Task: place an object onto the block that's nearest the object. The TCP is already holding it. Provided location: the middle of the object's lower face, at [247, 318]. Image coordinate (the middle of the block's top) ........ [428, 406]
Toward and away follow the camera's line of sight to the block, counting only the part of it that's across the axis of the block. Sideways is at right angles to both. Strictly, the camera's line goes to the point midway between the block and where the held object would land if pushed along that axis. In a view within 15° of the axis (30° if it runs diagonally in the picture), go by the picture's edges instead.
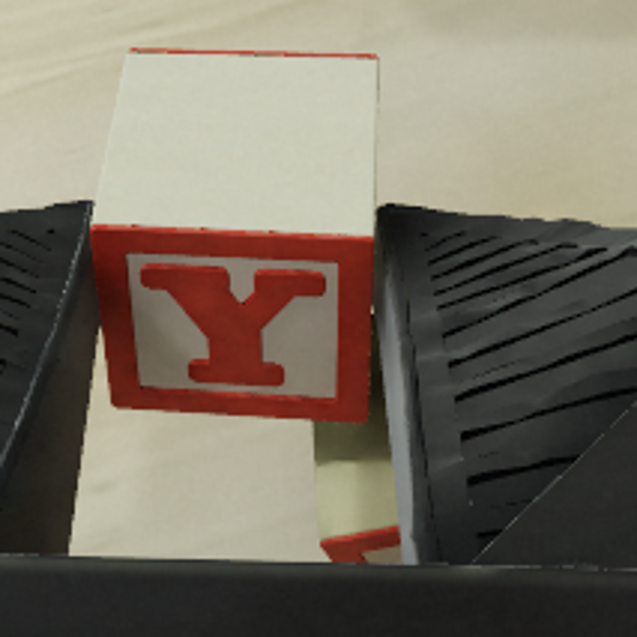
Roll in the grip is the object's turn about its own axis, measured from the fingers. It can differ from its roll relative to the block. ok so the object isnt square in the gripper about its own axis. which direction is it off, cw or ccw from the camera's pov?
cw

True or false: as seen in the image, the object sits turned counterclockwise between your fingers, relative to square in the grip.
False

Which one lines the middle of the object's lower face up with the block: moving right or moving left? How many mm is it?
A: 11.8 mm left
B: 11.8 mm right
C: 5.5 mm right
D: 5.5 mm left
B

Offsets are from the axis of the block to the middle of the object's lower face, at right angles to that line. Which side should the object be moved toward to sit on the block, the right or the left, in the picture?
right

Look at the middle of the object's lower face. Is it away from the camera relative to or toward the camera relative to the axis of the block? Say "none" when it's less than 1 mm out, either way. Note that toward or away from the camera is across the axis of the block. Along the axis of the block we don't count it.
away

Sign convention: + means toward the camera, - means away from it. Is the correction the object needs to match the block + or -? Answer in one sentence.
The correction is +.

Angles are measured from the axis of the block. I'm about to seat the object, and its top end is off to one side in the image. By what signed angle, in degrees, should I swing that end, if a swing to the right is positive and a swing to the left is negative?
-22°

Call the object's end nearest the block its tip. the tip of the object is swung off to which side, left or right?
left

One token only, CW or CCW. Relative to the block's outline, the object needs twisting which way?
CCW

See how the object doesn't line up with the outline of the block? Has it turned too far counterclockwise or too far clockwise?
clockwise
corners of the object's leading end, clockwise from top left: [143, 225], [373, 235], [367, 424], [110, 408]
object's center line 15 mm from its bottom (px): [244, 229]
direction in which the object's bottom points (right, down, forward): [0.08, 0.76, 0.65]
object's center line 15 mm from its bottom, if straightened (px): [197, 247]
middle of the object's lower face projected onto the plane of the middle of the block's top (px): [287, 373]
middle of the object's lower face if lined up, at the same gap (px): [391, 348]
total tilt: 22 degrees
